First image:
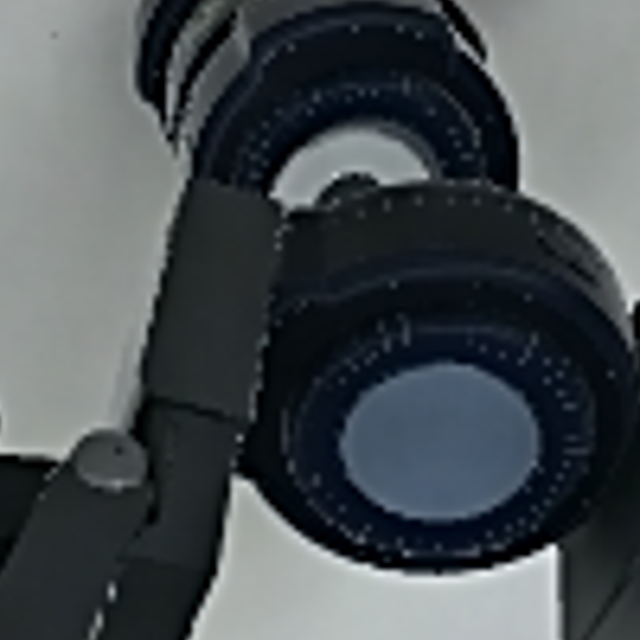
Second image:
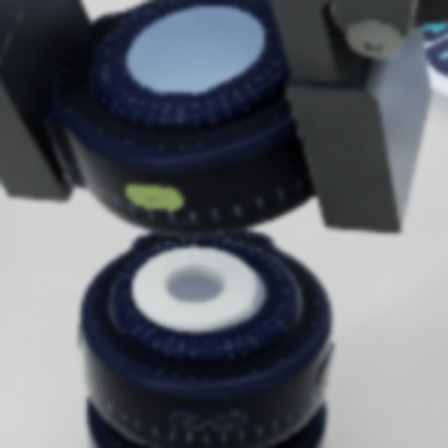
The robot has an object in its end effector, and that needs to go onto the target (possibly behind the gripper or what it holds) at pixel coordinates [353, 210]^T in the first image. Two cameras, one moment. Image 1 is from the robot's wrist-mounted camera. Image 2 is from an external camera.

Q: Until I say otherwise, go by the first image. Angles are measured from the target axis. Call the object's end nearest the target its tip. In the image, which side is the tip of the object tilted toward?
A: Right
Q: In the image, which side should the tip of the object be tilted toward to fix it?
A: Left
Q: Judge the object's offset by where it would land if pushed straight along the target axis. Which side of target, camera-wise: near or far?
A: Far.
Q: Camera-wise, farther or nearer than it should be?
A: Farther
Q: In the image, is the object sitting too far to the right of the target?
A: Yes
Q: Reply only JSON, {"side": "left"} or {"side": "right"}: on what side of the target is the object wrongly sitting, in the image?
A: {"side": "right"}
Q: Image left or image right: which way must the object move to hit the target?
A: Image left
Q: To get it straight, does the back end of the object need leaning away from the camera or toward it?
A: Toward the camera
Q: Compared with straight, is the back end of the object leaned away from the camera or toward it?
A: Away from the camera
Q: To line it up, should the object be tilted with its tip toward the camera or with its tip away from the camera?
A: Tilt it 5° with its tip away from the camera.
